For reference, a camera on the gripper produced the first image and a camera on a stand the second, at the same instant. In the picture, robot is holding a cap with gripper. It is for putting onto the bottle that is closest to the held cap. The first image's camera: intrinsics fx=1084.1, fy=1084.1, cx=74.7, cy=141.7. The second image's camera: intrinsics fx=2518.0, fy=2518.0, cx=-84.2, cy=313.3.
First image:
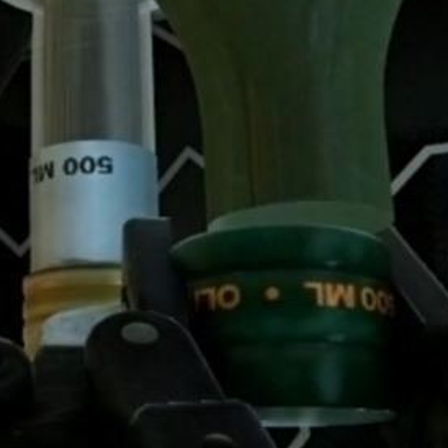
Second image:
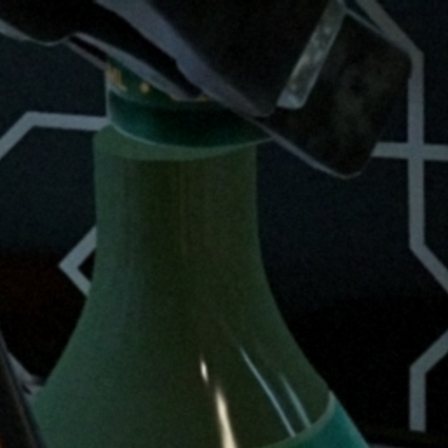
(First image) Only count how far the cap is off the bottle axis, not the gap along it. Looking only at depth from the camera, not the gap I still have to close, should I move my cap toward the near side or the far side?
Toward the near side.
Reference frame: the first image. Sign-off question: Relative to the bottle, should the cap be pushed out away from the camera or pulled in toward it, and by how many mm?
In toward the camera, 4.3 mm
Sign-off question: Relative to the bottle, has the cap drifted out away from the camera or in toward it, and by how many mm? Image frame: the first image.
Out away from the camera, 4.3 mm
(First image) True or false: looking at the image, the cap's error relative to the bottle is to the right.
False
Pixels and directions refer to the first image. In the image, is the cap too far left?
Yes
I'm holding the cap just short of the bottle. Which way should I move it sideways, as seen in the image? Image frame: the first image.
Right.
